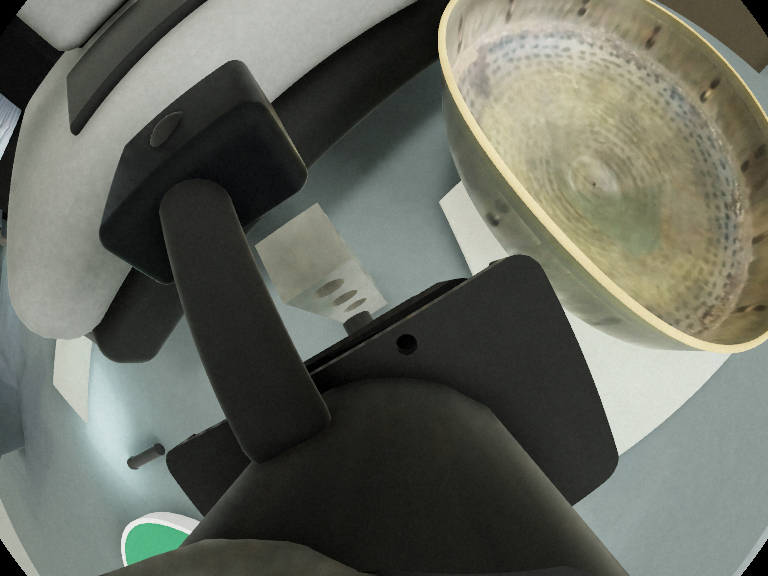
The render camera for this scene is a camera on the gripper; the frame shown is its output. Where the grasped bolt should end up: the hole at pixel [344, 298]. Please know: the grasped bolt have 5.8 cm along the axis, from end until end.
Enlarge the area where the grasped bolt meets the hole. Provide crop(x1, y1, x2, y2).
crop(310, 240, 410, 340)
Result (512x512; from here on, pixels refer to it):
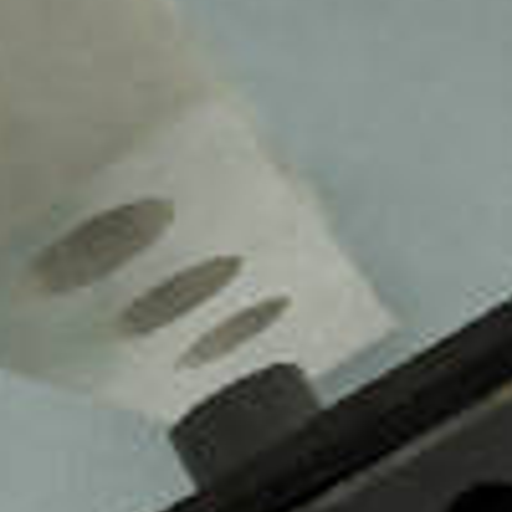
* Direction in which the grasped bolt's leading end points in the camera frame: [-0.51, -0.82, 0.28]
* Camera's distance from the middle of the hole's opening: 18.1 cm
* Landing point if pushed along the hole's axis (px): [157, 278]
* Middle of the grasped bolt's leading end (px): [232, 403]

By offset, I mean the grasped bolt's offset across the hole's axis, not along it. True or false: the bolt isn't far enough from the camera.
True

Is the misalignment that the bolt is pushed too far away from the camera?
No
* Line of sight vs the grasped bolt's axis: 75.9°
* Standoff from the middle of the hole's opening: 1.6 cm
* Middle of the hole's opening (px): [175, 298]
